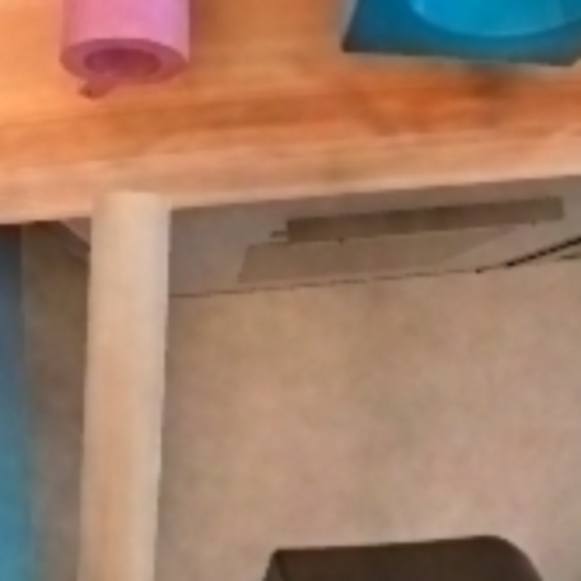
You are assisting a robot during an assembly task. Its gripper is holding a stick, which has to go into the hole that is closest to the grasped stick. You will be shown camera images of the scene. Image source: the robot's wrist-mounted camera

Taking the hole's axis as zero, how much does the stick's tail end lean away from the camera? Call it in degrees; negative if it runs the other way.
4
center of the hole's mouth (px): (122, 63)
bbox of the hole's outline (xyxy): [83, 47, 162, 77]
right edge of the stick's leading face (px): (170, 197)
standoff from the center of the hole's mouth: 27.6 mm
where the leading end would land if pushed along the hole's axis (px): (135, 64)
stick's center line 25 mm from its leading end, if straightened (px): (127, 324)
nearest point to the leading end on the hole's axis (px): (118, 194)
